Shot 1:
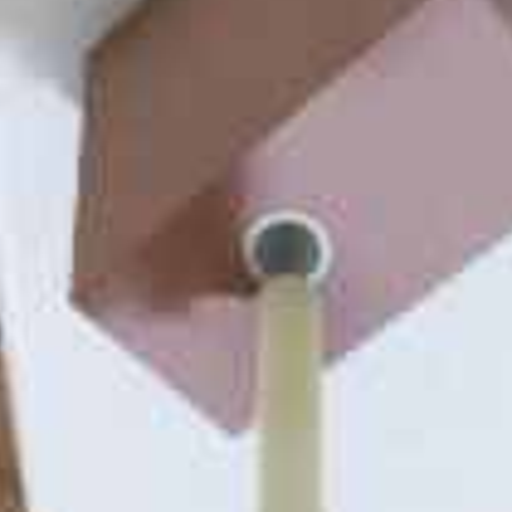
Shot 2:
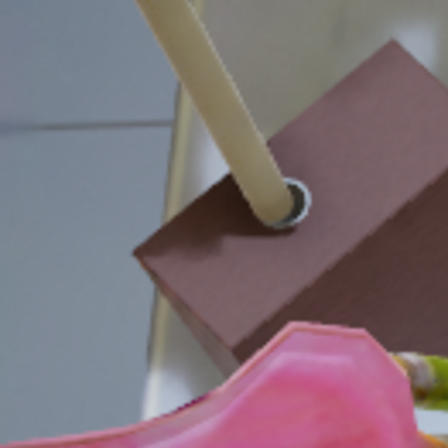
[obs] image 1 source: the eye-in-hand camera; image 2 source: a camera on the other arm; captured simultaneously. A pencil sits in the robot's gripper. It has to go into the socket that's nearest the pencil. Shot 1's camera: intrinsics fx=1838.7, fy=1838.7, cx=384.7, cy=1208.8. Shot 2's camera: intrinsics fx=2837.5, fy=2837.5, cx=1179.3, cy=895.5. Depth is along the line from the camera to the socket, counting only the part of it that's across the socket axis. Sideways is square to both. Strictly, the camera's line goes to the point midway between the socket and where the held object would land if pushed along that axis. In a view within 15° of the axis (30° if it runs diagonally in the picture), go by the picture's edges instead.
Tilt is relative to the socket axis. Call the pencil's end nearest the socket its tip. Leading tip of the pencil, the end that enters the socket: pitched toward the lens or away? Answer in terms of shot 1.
Away

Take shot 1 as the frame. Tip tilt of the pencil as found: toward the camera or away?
As found, the tip is tilted 4° away from the camera.

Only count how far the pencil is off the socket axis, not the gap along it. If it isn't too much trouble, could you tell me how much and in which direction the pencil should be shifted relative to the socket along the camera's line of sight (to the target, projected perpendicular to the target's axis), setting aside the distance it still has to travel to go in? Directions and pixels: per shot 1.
3 mm toward the camera
